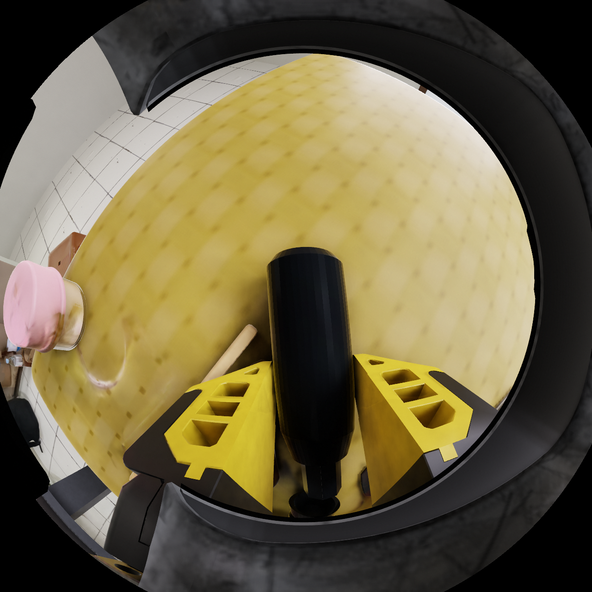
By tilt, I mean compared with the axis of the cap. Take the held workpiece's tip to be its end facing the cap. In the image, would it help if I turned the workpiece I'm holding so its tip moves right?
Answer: No

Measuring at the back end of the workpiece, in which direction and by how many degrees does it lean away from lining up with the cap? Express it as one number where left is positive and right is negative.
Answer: +11°

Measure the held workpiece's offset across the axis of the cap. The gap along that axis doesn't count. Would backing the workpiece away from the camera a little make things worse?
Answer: Yes

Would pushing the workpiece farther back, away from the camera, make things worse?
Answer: Yes

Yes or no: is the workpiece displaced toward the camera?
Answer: No

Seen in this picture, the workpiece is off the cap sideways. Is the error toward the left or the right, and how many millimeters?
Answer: Toward the right, 2.4 mm

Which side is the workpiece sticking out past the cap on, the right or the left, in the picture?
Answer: right

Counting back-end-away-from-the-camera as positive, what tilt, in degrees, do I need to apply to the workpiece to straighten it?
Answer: 3 degrees

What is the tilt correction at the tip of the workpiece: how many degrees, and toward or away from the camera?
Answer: 3° toward the camera

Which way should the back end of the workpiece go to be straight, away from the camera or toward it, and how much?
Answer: Away from the camera, 3 degrees.
